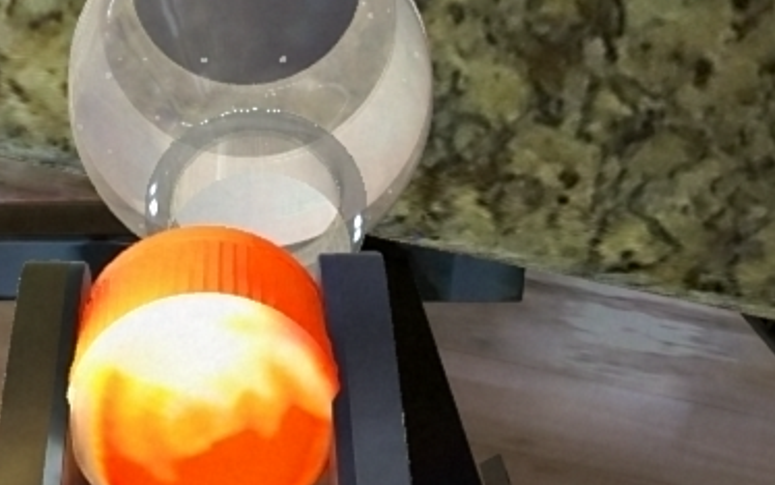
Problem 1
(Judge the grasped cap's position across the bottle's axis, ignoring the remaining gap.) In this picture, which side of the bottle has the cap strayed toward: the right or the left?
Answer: It has strayed toward the left.
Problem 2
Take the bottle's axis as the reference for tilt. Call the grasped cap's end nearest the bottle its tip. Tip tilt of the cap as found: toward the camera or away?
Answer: As found, the tip is tilted 2.3° away from the camera.
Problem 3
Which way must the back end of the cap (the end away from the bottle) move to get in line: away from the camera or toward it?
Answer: Away from the camera
